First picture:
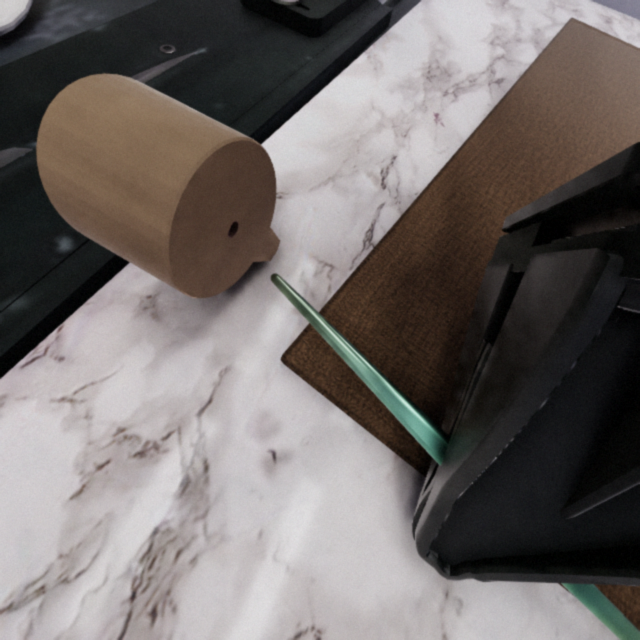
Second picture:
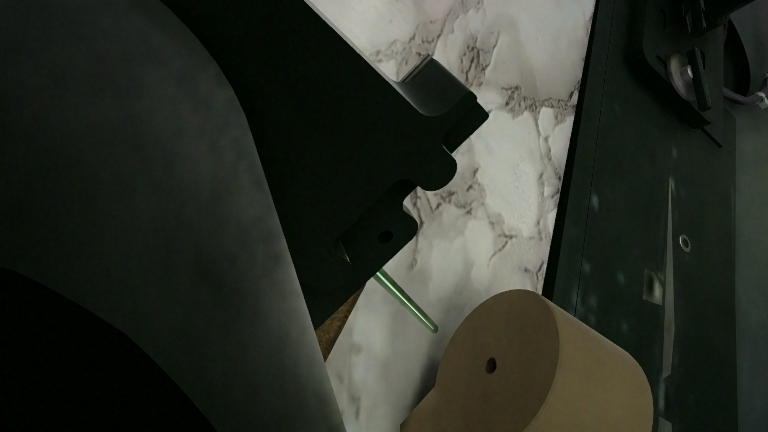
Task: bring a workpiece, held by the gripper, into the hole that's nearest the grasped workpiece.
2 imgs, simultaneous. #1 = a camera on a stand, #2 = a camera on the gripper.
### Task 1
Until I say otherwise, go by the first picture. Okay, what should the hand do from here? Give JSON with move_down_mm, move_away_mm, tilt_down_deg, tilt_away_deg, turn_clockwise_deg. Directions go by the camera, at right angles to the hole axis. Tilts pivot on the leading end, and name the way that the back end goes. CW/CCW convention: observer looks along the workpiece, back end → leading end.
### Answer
{"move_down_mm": -6.2, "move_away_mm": -3.8, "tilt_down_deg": -15, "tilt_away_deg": 5, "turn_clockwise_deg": 0}
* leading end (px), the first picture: [272, 275]
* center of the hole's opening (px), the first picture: [233, 229]
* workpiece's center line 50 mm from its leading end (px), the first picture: [394, 396]
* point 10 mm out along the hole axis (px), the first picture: [262, 245]
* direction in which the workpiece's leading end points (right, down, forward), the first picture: [-0.70, -0.70, 0.13]
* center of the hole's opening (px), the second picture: [490, 365]
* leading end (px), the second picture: [437, 331]
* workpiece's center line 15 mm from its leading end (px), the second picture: [398, 295]
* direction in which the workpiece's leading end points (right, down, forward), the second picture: [0.71, 0.68, 0.18]
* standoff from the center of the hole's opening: 0.0152 m
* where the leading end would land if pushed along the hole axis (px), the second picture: [477, 354]
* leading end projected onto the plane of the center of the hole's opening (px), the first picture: [230, 251]
